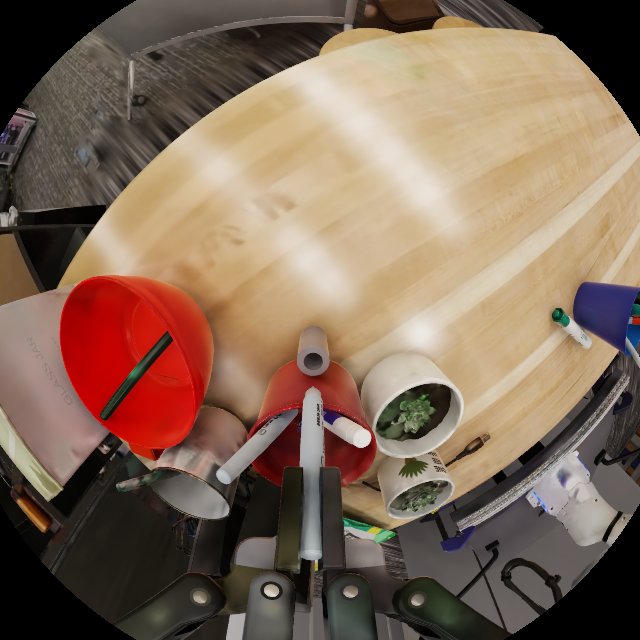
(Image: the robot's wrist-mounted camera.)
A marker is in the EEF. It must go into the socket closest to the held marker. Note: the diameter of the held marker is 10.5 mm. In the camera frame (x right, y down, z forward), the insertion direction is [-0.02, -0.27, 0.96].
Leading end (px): (313, 386)
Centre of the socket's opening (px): (313, 361)
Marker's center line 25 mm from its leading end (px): (312, 413)
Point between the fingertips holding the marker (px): (312, 477)
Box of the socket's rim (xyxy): [303, 352, 322, 370]
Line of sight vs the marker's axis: 33°
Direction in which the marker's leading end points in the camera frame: [-0.02, -0.31, 0.95]
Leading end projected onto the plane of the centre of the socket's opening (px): (313, 367)
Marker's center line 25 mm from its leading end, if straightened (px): (313, 411)
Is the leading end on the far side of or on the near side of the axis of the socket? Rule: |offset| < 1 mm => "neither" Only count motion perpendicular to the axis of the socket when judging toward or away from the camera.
Far side
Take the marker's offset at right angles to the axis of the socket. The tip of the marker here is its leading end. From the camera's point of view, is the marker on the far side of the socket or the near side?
The far side
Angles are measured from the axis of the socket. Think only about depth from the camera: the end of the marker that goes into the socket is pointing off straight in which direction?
Toward the camera
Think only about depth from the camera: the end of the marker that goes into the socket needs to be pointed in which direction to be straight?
Away from the camera
